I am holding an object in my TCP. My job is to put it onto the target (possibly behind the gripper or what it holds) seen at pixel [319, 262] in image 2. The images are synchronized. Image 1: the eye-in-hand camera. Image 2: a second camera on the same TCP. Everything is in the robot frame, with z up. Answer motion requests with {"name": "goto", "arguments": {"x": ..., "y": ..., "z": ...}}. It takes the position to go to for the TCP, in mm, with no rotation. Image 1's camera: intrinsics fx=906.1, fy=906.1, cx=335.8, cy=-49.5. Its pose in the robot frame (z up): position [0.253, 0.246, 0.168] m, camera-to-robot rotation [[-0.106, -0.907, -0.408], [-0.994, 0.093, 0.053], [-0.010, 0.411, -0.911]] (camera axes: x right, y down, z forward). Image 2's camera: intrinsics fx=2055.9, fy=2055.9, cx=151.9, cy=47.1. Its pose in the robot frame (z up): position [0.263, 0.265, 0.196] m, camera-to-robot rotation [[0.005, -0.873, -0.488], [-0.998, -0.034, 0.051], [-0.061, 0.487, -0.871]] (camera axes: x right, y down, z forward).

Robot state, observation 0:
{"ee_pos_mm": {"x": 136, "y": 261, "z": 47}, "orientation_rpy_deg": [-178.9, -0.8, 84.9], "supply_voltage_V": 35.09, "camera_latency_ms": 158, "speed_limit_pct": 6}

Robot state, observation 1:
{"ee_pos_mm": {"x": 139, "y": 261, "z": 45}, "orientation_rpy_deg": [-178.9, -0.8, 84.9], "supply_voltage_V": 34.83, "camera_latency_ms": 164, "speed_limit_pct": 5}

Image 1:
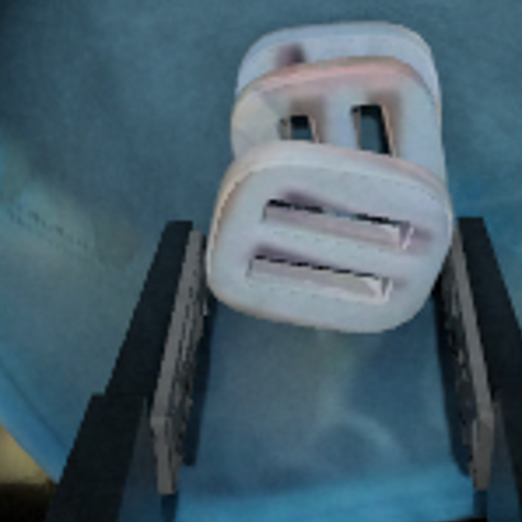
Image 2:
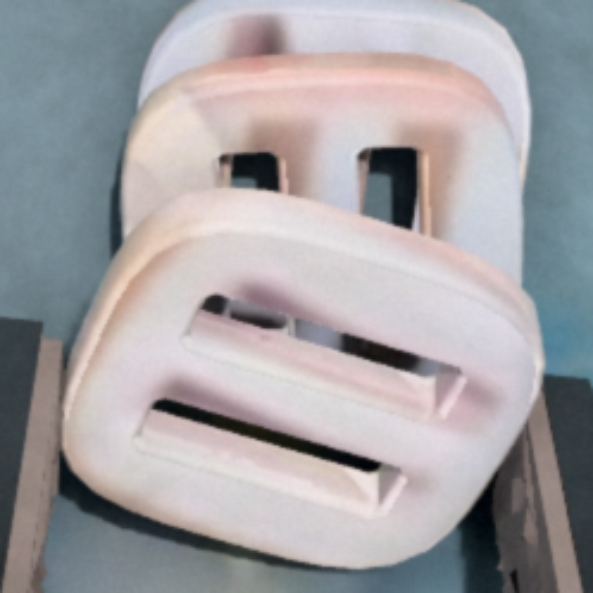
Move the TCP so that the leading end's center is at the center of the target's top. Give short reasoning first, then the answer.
Now at {"x": 139, "y": 261, "z": 45}
Move by {"x": 3, "y": -2, "z": -13}
x: 139 + 3 = 142
y: 261 - 2 = 259
z: 45 - 13 = 32
Final answer: {"name": "goto", "arguments": {"x": 142, "y": 259, "z": 32}}
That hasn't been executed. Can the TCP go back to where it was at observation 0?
{"name": "goto", "arguments": {"x": 136, "y": 261, "z": 47}}
